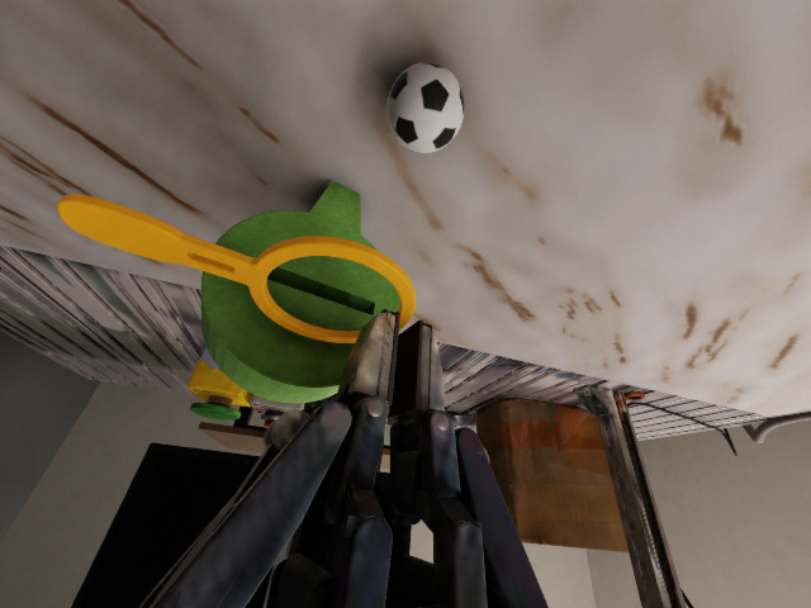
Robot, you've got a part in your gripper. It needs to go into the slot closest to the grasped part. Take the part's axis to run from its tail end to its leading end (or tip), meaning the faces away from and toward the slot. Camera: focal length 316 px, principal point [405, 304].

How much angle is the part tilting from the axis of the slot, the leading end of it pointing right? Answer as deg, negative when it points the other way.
-1
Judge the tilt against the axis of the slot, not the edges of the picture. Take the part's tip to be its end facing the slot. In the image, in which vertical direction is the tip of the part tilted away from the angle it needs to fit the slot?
Down
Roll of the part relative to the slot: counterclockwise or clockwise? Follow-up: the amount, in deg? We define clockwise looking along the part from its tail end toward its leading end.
1° counterclockwise
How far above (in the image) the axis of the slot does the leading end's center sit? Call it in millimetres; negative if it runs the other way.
-26.2
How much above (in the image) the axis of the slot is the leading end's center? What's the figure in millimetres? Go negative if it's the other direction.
-26.2
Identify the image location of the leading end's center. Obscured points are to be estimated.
[311, 335]
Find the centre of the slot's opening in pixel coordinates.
[317, 288]
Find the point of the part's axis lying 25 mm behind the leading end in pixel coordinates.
[330, 307]
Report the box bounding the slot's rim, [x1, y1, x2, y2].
[248, 258, 375, 315]
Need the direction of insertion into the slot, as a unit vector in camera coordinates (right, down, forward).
[-0.49, 0.43, 0.76]
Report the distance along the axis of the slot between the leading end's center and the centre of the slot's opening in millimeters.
3.0 mm
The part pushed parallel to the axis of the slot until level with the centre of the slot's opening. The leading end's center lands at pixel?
[309, 337]
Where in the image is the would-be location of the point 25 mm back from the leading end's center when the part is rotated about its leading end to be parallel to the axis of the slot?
[328, 312]
